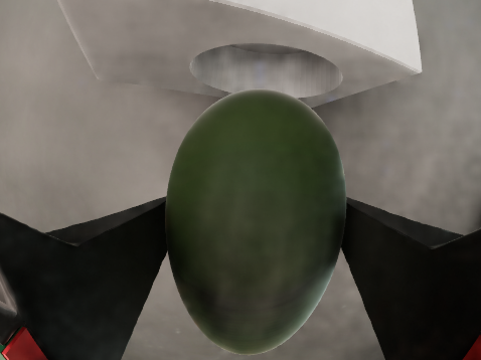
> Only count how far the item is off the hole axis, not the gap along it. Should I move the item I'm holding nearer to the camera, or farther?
I should move it farther.
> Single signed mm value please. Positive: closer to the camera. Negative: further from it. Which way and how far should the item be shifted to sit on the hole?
-5.7
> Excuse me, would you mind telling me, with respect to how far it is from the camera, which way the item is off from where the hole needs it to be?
Too near the camera
